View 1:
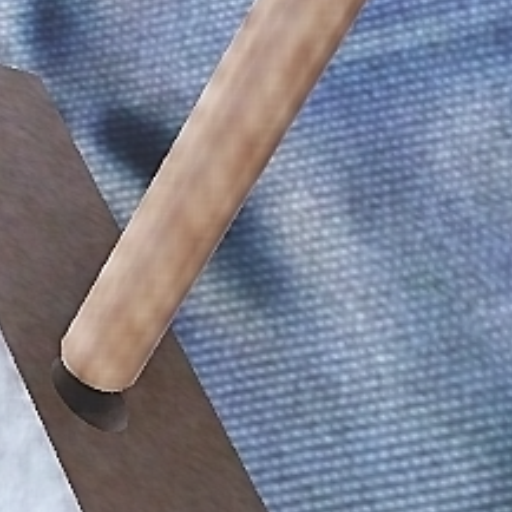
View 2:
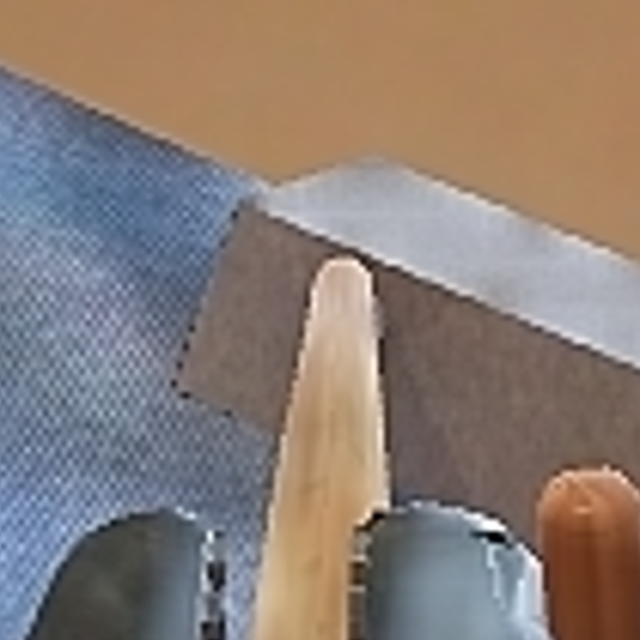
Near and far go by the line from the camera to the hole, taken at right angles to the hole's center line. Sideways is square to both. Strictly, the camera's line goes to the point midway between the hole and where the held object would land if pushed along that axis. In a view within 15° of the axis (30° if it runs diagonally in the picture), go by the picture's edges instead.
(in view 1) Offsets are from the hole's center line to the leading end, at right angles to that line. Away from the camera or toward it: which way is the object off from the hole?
toward
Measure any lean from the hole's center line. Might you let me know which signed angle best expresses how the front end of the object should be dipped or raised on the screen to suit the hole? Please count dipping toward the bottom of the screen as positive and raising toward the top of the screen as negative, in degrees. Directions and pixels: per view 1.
-13°
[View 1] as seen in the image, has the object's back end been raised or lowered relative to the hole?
it's been raised.
